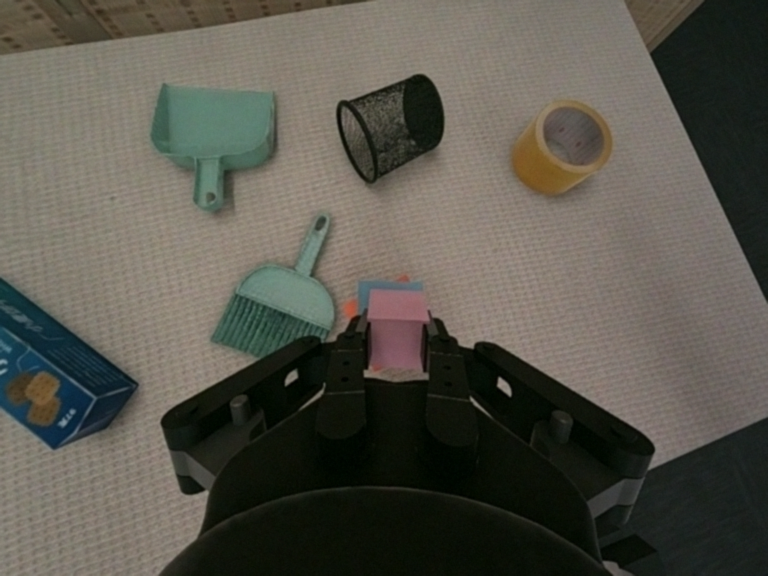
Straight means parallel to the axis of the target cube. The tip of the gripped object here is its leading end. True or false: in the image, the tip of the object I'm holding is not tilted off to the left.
True
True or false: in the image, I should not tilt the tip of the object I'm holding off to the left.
False
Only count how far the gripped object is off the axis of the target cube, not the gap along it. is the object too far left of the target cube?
no
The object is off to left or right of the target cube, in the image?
Right
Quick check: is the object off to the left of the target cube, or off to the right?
It's off to the right.
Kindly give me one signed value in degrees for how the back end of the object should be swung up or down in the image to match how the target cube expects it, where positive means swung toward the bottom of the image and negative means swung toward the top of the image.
-35°
